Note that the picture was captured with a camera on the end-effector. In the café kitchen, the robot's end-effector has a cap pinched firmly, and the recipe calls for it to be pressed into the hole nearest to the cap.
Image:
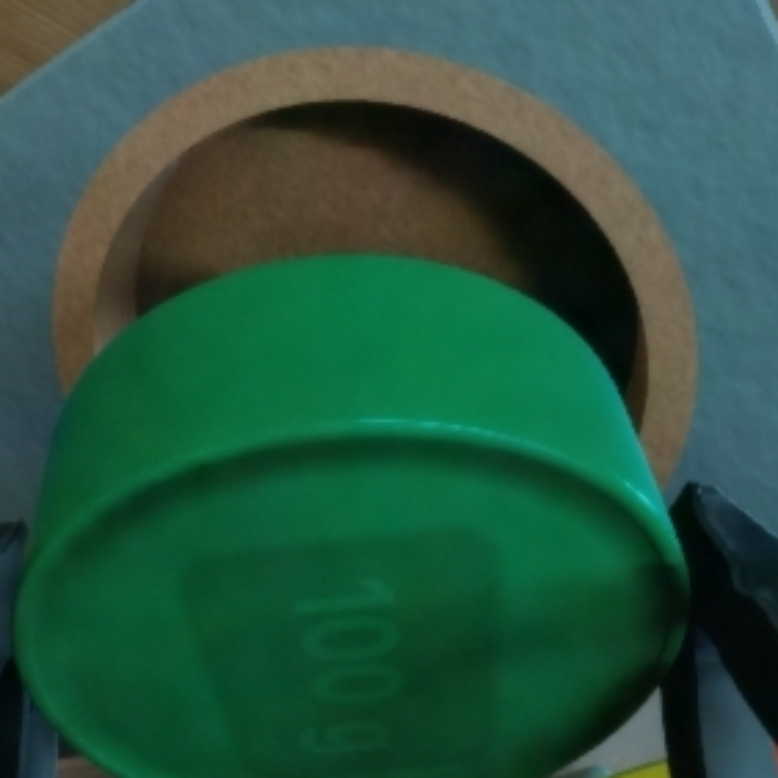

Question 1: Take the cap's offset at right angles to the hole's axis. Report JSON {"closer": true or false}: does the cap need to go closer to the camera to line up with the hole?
{"closer": true}
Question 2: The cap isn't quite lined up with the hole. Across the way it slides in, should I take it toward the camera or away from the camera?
toward
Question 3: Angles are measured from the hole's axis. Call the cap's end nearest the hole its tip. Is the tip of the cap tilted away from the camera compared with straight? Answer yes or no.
no
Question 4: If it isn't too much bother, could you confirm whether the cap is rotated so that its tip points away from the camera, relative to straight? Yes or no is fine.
No
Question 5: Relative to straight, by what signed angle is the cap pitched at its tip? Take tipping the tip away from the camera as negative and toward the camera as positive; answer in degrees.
+5°
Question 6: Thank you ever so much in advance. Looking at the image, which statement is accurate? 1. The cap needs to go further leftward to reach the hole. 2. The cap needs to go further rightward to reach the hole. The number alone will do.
1
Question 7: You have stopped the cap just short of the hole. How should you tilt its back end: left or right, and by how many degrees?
Left, 16°
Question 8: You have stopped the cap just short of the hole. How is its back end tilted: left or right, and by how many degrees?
Right, 16°
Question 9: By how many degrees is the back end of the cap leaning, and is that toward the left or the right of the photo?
16°, toward the right.
